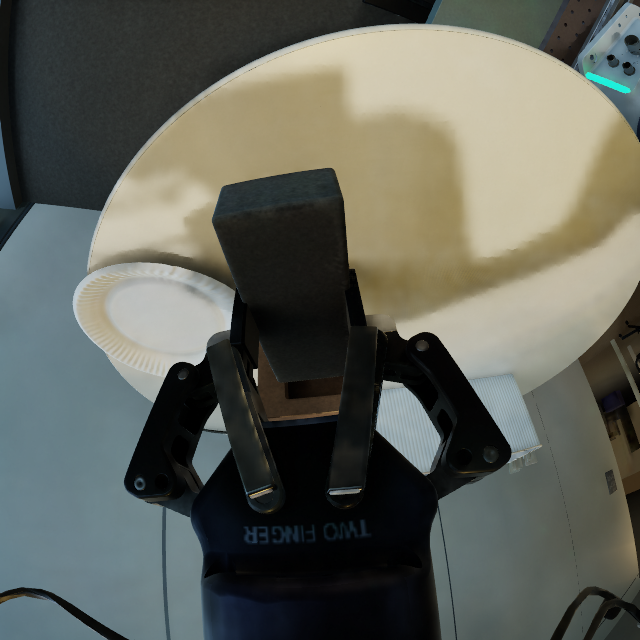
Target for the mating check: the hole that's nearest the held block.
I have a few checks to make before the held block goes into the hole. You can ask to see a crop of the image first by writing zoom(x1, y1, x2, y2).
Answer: zoom(150, 100, 470, 420)
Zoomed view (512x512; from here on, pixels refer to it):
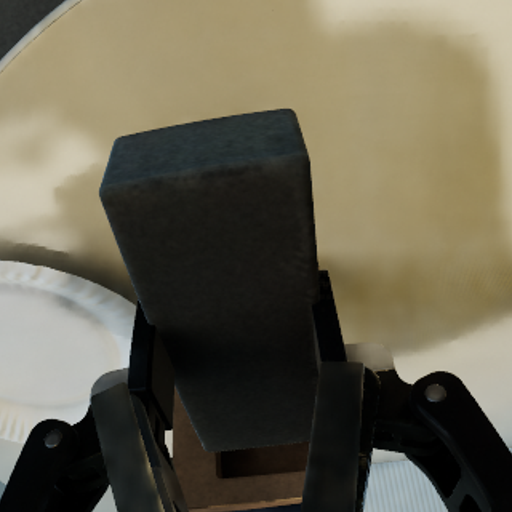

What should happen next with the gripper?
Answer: Tilt the held block's tail end 3.1 deg toward the viewer, pivoting on its leading end. Move the held block 0.9 mm to the right and 2.3 mm away from the viewer. Then push it straight in.

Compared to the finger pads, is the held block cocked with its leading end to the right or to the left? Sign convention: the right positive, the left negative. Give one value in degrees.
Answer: -0.3

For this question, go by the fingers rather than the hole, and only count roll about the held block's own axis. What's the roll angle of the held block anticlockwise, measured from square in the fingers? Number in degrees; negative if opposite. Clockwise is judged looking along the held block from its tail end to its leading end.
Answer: +0.9

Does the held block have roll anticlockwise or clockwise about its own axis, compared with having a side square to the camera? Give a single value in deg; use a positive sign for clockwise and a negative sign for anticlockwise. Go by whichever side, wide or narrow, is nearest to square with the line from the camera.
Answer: +6.2

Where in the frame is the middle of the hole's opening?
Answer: (270, 443)

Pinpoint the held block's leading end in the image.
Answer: (262, 419)

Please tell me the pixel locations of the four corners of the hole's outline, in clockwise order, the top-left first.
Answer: (213, 420), (322, 407), (331, 468), (215, 480)

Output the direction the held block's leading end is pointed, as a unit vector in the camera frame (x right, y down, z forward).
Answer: [0.10, 0.62, 0.78]

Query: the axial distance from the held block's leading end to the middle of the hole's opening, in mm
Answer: 28.7

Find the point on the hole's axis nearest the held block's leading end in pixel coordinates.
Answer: (263, 413)

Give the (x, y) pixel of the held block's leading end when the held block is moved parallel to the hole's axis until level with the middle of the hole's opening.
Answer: (269, 448)
